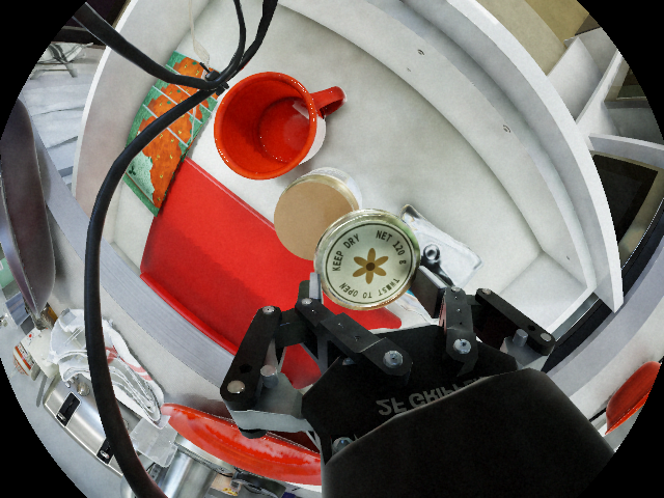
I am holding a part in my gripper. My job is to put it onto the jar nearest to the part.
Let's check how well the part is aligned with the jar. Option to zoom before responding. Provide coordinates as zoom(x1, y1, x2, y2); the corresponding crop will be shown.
zoom(220, 60, 500, 340)
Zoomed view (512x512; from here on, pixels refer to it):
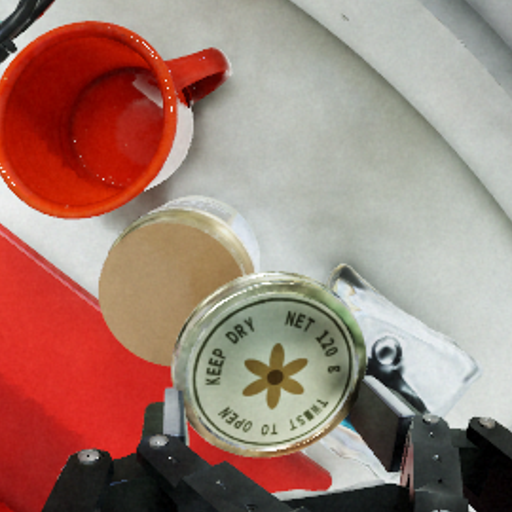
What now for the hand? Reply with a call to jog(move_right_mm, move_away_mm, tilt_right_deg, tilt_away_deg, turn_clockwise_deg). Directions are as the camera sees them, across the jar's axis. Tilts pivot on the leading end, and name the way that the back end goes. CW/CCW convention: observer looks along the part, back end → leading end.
jog(-46.6, -3.1, -11, 5, 0)
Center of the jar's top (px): (170, 298)
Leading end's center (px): (270, 367)
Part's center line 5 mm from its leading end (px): (273, 373)
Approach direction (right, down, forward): [0.14, -0.42, 0.90]
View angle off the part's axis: 28°
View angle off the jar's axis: 22°
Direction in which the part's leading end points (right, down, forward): [-0.07, -0.38, 0.92]
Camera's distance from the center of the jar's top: 19.2 cm
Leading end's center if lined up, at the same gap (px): (152, 325)
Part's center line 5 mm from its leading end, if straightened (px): (270, 374)
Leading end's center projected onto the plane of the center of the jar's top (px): (270, 334)
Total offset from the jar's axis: 46.7 mm
